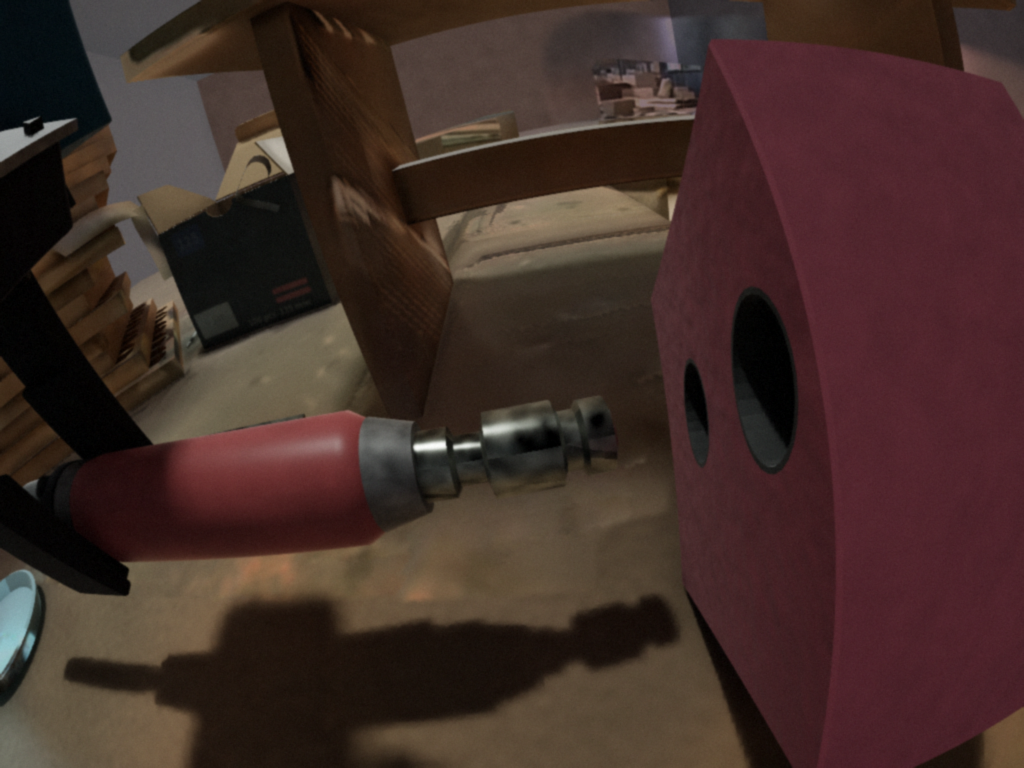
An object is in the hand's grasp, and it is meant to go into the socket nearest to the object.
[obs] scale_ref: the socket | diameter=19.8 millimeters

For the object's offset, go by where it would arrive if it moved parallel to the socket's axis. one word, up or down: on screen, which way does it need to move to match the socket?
up

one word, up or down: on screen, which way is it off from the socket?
down

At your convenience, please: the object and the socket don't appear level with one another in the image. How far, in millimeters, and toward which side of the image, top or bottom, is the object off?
Toward the bottom, 1.7 mm

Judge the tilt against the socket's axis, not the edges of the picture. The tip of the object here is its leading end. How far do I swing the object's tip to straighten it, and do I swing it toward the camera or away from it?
12°, toward the camera

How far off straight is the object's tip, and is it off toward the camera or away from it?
12°, away from the camera

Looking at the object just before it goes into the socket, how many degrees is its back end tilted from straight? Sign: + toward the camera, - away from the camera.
+12°

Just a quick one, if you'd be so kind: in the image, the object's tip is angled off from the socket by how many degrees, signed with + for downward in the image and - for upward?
-5°

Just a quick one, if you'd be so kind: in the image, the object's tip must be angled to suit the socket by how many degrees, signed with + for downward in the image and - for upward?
+5°
